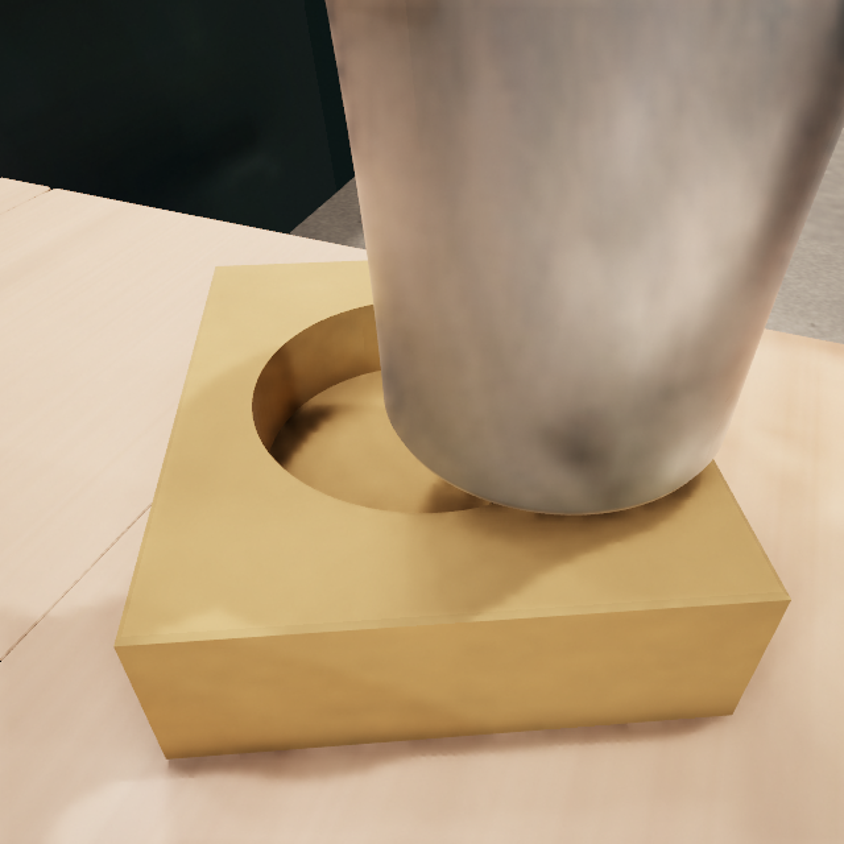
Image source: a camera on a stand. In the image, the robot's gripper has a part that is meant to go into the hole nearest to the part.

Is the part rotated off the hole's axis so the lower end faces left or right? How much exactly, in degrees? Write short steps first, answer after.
Lower end at x=550, y=399
50 mm back along its center line: x=582, y=117
If it were straight, that would be at x=589, y=117
The difference has a component of 6.4 px left
At about 7.27 px/mm, that's 6.4 / 7.27 = 0.9 mm
Its back end leans asin(0.9 / 50) = 1° that way, so its lower end points right
=> 1° right
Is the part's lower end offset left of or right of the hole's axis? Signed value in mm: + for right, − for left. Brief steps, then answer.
Lower end at x=550, y=399, hole at x=422, y=388
Gap along the axis ≈ 4.5 mm
Pushed straight in, it lands at x=547, y=418
Its miss has a component of 126.4 px right
Scale that way ≈ 5.26 px/mm
Offset = 126.4 / 5.26 = 24.0 mm
=> 24.0
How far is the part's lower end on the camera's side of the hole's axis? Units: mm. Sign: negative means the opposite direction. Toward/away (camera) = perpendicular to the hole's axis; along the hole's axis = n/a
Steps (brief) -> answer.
Lower end at x=550, y=399, hole at x=422, y=388
Gap along the axis ≈ 4.5 mm
Pushed straight in, it lands at x=547, y=418
Its miss has a component of 22.5 px closer to the camera
Scale that way ≈ 3.27 px/mm
Offset = 22.5 / 3.27 = 6.9 mm
=> 6.9
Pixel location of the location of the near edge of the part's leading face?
x=555, y=520
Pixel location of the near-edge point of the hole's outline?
x=401, y=512
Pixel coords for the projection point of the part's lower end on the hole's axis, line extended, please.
x=422, y=369
